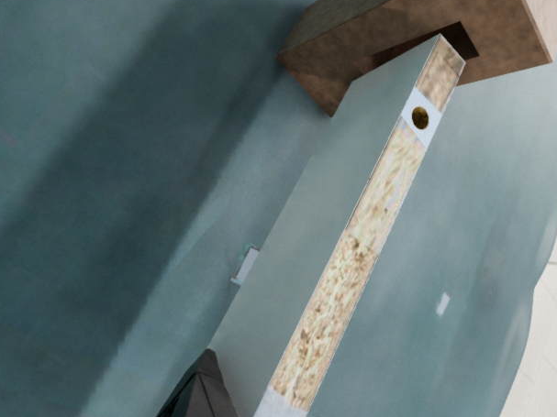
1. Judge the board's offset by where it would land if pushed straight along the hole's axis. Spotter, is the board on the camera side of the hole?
No
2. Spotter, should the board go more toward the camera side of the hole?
Yes
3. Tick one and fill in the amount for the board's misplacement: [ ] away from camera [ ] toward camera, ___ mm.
Away from camera, 1.9 mm
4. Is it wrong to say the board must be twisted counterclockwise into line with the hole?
Yes
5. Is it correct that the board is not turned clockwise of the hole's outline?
Yes
